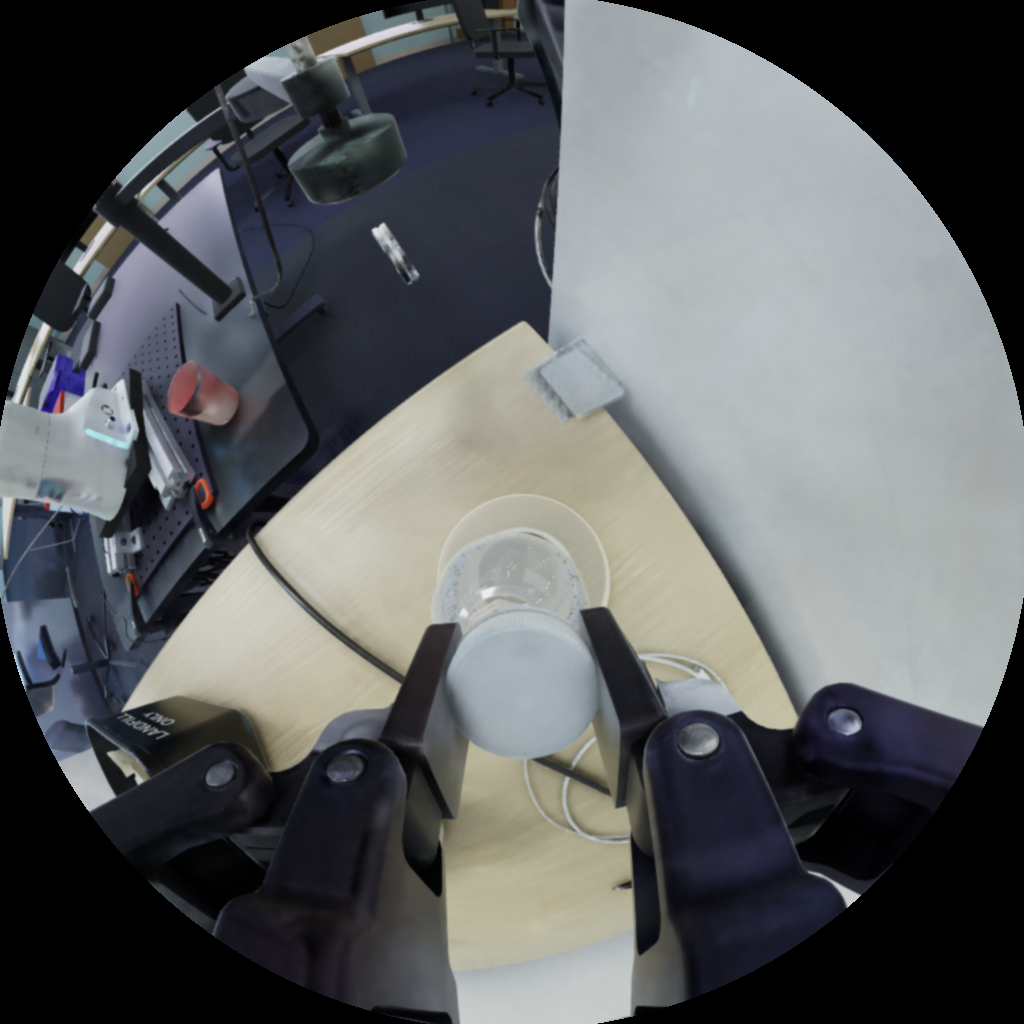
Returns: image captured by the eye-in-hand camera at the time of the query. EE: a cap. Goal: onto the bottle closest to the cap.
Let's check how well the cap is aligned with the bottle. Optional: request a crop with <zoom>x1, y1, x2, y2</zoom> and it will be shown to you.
<zoom>410, 540, 640, 770</zoom>
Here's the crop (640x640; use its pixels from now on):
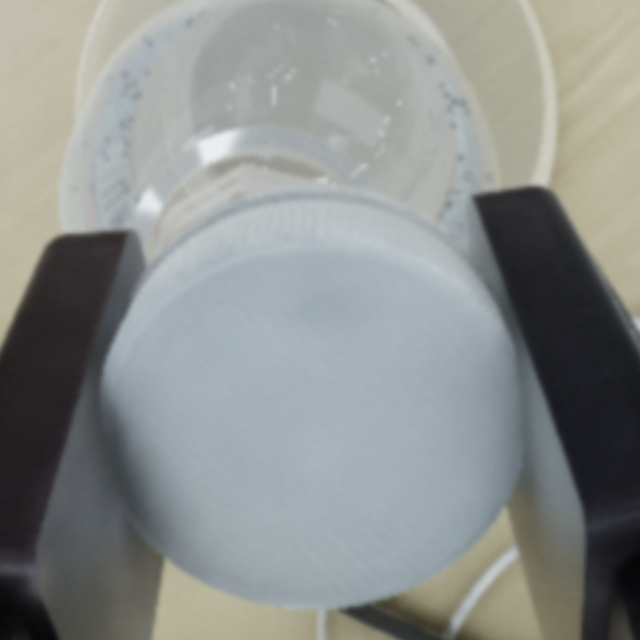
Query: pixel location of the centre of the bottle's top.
(256, 289)
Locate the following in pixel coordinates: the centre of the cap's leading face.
(314, 372)
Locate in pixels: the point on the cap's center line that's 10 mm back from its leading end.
(312, 427)
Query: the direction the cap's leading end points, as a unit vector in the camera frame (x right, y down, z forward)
[0.04, 0.08, 1.00]
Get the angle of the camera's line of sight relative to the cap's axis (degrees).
21°
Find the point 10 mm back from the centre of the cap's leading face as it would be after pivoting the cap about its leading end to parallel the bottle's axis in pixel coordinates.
(311, 428)
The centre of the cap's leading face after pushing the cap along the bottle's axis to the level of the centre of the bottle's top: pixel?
(318, 269)
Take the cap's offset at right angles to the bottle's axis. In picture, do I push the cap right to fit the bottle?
No
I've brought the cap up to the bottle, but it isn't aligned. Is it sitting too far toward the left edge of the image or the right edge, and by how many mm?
The right edge, 5.9 mm
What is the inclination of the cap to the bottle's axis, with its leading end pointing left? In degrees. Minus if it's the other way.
0
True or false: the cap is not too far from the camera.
True
